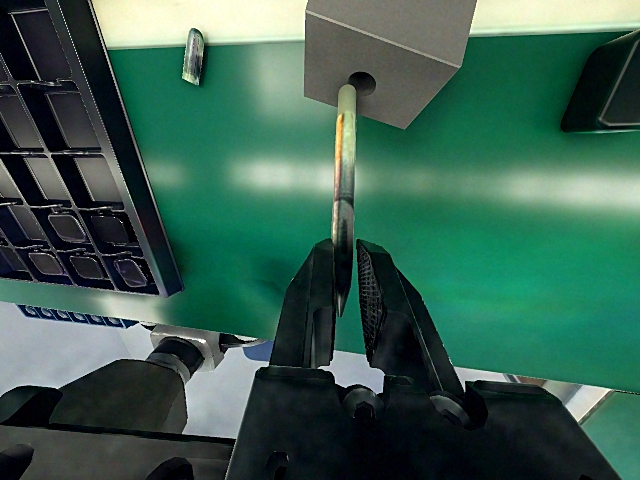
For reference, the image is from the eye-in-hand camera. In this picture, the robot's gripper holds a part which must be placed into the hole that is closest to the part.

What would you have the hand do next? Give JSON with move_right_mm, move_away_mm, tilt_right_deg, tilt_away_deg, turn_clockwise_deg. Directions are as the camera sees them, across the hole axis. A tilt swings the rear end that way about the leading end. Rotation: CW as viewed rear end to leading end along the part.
{"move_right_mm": 6.5, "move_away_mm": -3.9, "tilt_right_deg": -12, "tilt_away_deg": 6, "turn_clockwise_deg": 0}

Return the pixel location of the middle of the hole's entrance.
[361, 84]

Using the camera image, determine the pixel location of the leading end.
[347, 91]

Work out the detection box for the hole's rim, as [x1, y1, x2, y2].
[347, 71, 376, 96]

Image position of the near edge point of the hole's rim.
[365, 72]

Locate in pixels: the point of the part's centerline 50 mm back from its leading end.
[344, 176]

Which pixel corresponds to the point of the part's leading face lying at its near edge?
[349, 83]

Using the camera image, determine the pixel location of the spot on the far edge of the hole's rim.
[358, 95]

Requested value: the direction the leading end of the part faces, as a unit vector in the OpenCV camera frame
[0.05, -0.99, 0.15]

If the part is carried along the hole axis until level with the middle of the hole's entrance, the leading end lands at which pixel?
[348, 87]

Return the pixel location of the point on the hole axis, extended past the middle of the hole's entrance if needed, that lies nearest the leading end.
[360, 88]

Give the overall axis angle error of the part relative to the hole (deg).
13 degrees
